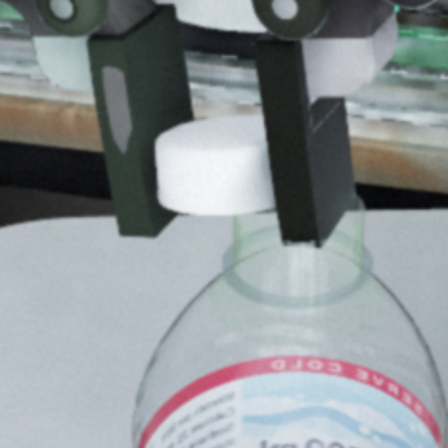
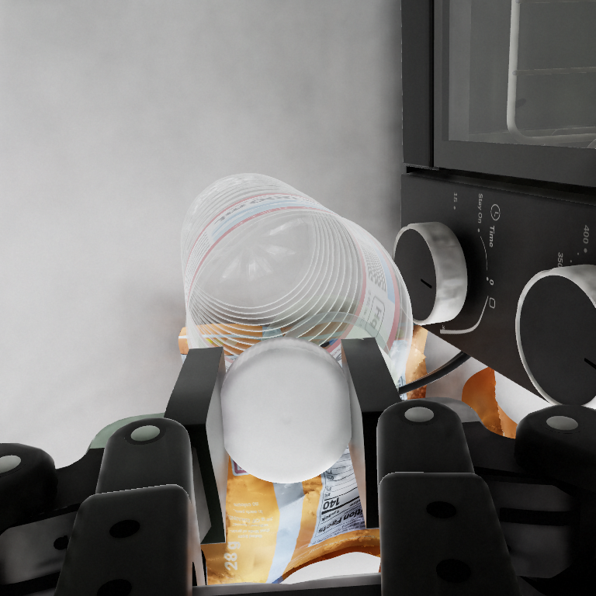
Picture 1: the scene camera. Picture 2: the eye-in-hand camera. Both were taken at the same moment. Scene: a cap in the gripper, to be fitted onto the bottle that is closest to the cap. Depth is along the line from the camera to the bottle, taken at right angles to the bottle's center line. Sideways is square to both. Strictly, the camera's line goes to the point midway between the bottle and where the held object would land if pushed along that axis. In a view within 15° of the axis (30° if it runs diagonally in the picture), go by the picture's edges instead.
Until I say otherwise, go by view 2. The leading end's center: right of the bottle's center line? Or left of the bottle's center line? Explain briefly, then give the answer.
Leading end at (285, 402), bottle at (332, 372)
Gap along the axis ≈ 11.9 mm
Pushed straight on, it lands at (276, 380)
Its miss has a component of 52.8 px left
Scale that way ≈ 4.48 px/mm
Offset = 52.8 / 4.48 = 11.8 mm
=> Left
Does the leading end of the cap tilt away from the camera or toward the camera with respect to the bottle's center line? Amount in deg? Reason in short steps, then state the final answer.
Leading end at (285, 402)
10 mm back along its center line: (286, 416)
If it were straight, that would be at (294, 423)
The difference has a component of 9.4 px toward the camera
At about 4.71 px/mm, that's 9.4 / 4.71 = 2.0 mm
Its tail end leans asin(2.0 / 10) = 12° that way, so its leading end points away from the camera
=> 12° away
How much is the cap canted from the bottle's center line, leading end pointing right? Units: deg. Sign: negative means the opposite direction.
4
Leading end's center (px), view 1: (234, 191)
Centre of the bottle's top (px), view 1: (298, 259)
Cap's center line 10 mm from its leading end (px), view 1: (230, 138)
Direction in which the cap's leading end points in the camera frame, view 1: [0.02, 0.97, 0.25]
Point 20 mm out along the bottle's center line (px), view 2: (355, 410)
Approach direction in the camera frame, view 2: [-0.18, -0.26, 0.95]
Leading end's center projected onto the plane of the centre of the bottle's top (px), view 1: (234, 246)
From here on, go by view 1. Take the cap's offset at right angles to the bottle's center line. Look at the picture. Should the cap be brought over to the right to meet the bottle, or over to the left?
right
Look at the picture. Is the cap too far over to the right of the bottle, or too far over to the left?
left
